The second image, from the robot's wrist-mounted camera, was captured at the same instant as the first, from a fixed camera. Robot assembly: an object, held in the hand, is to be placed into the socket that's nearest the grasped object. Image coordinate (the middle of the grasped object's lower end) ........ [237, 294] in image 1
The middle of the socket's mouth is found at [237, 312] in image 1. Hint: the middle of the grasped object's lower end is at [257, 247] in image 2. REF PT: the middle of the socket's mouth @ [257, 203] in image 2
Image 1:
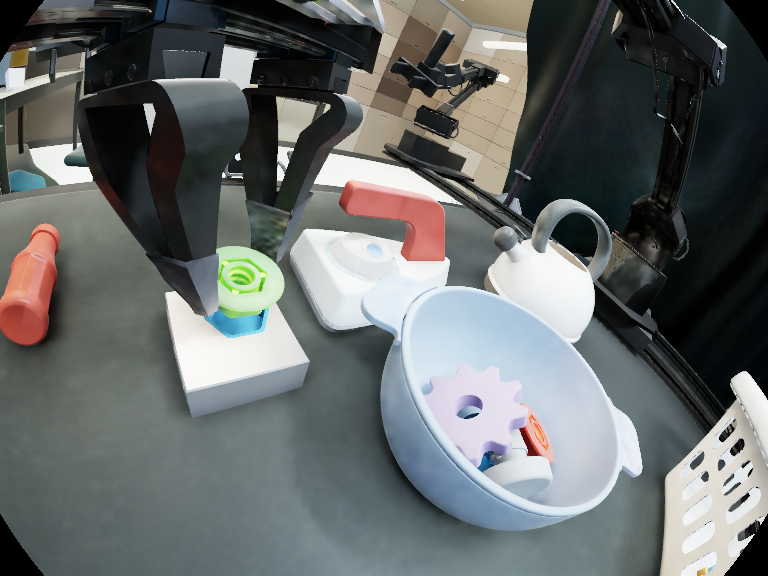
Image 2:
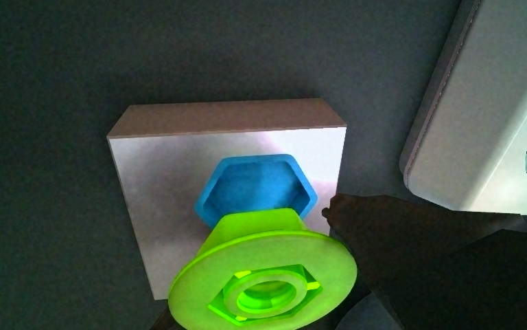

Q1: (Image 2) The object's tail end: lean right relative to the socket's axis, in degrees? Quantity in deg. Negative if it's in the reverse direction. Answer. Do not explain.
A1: 1.4

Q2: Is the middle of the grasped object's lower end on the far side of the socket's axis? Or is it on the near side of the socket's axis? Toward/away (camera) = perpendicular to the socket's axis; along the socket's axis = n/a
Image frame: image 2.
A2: Far side

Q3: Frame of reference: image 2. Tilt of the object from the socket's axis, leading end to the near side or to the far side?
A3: Near side

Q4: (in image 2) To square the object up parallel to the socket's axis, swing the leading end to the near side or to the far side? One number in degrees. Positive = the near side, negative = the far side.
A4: -7.2
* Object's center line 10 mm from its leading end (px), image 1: [240, 278]
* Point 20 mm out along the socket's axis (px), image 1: [240, 278]
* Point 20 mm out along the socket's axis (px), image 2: [269, 265]
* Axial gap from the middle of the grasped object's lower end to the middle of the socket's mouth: 12.8 mm
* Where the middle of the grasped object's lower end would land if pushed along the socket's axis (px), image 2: [252, 210]
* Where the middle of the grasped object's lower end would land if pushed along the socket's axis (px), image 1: [235, 316]

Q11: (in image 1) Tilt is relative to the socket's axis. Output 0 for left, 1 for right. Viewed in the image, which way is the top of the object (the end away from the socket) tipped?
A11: 1

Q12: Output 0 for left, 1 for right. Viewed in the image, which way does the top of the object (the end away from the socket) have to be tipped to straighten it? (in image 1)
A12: 0
